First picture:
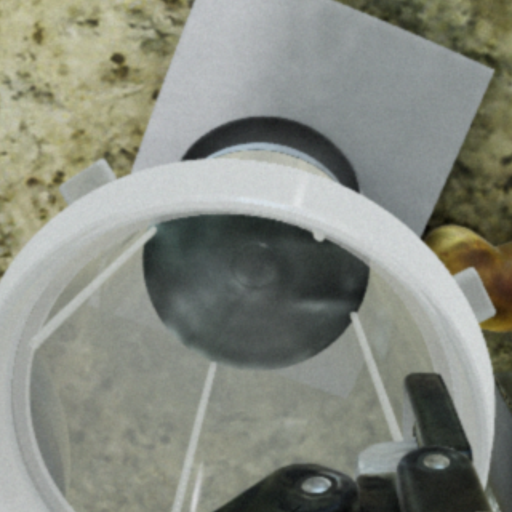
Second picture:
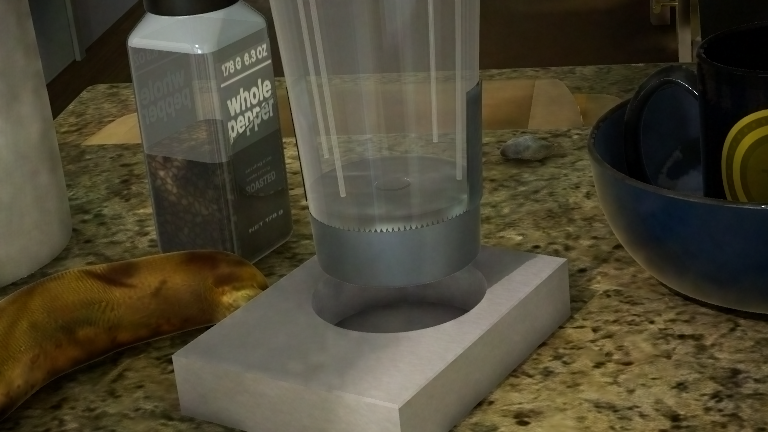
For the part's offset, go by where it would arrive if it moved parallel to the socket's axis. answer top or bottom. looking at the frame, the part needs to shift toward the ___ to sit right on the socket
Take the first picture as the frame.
top
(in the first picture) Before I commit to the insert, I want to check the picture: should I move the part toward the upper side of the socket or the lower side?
Move it toward the upper side in the picture.
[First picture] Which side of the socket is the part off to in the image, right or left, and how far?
Left, 0.8 mm
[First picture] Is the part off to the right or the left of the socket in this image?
The left
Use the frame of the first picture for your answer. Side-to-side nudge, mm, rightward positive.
0.8 mm
